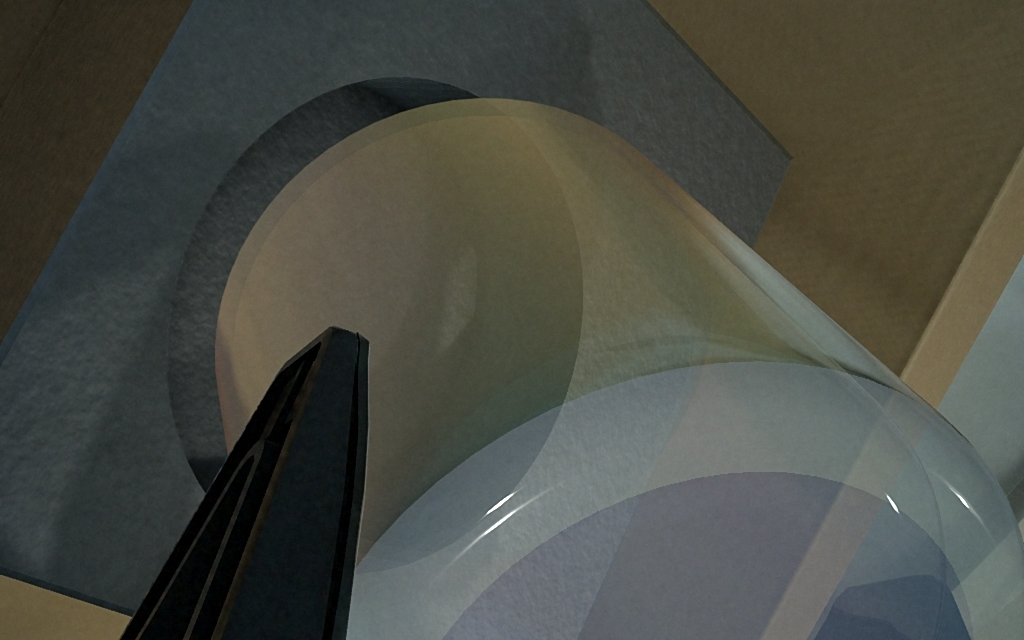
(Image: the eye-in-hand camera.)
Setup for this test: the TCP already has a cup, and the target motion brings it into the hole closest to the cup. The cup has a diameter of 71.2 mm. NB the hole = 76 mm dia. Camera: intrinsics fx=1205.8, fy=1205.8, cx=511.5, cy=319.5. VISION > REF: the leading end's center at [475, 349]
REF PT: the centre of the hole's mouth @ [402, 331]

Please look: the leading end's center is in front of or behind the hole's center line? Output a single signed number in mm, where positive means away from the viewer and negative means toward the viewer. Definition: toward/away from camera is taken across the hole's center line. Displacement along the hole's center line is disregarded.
-0.7
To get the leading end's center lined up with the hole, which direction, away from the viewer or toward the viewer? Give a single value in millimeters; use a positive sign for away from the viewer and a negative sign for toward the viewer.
0.7
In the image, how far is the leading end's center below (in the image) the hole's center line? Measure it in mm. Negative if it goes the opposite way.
-0.6
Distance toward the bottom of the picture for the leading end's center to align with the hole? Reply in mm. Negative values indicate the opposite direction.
0.6
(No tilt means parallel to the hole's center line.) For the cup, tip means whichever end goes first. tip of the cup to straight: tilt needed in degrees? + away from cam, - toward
-20°
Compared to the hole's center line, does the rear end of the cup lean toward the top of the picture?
no
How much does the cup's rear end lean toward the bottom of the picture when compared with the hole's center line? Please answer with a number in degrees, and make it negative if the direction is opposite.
19
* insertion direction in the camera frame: [-0.65, -0.16, 0.74]
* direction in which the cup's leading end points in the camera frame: [-0.25, -0.38, 0.89]
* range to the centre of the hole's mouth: 18.4 cm
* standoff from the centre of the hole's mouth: 18.4 mm
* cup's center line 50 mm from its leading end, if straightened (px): [760, 432]
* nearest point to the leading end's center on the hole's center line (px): [478, 354]
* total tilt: 27°
